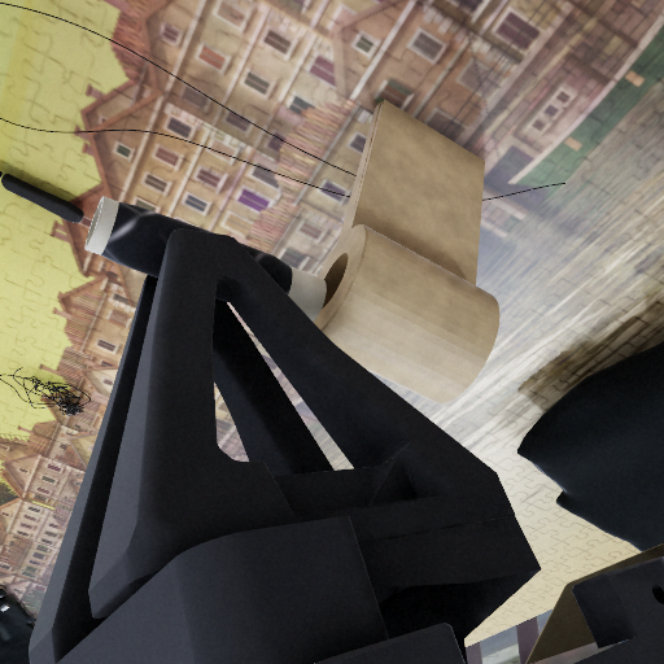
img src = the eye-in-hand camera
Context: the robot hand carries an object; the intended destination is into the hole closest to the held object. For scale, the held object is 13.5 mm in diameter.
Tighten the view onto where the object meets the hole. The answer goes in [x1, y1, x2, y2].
[90, 140, 360, 410]
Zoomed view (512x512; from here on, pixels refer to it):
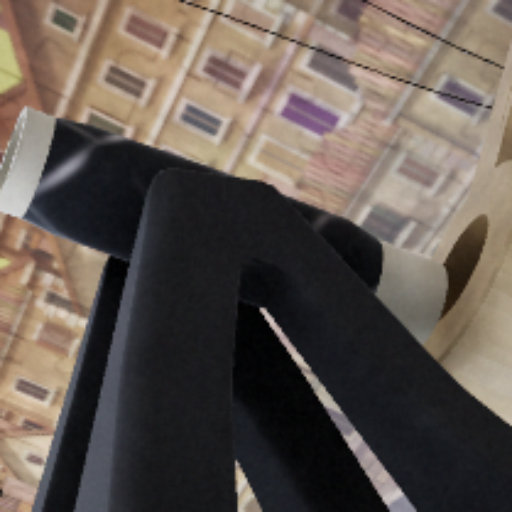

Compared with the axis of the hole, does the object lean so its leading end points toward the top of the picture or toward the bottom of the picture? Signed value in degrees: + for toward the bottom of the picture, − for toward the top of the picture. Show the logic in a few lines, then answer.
Leading end at (423, 305)
50 mm back along its center line: (29, 164)
If it were straight, that would be at (46, 117)
The difference has a component of 46.7 px toward the bottom of the picture
At about 8.94 px/mm, that's 46.7 / 8.94 = 5.2 mm
Its tail end leans asin(5.2 / 50) = 6° that way, so its leading end points toward the top of the picture
Answer: -6

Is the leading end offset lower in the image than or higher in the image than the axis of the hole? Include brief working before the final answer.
Leading end at (423, 305), hole at (457, 268)
Gap along the axis ≈ 2.9 mm
Pushed straight in, it lands at (443, 315)
Its miss has a component of 48.2 px toward the bottom of the picture
Scale that way ≈ 7.82 px/mm
Offset = 48.2 / 7.82 = 6.2 mm
Answer: Lower

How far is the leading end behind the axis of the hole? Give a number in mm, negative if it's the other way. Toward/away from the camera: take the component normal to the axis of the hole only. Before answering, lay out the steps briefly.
Leading end at (423, 305), hole at (457, 268)
Gap along the axis ≈ 2.9 mm
Pushed straight in, it lands at (443, 315)
Its miss has a component of 8.4 px toward the viewer
Scale that way ≈ 1.99 px/mm
Offset = 8.4 / 1.99 = 4.2 mm
Answer: -4.2

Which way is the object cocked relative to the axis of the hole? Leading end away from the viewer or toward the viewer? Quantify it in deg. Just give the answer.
10 deg away

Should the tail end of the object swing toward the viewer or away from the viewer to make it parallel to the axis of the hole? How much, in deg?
10 deg away
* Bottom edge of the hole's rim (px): (430, 323)
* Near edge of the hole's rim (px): (472, 275)
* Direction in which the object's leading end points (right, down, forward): [0.85, 0.29, 0.44]
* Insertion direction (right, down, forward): [0.86, 0.42, 0.28]
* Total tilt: 12 deg
